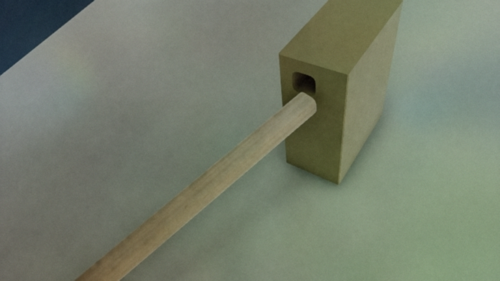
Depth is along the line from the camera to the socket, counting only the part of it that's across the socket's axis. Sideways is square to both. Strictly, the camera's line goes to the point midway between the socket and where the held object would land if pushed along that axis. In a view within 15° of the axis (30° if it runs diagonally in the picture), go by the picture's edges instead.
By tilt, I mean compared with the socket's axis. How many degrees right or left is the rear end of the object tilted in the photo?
11° left.

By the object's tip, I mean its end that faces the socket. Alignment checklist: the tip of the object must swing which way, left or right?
left

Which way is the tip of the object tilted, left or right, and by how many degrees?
Right, 11 degrees

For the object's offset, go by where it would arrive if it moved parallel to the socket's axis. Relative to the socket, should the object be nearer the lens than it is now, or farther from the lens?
Nearer

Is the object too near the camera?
No

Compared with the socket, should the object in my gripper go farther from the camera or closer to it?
It should go closer to the camera.

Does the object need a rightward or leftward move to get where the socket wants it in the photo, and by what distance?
Leftward, 5 mm

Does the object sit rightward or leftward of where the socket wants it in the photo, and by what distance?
Rightward, 5 mm

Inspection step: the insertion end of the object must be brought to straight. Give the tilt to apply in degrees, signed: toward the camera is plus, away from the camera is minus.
-13°

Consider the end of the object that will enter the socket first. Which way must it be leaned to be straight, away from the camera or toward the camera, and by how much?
Away from the camera, 13°
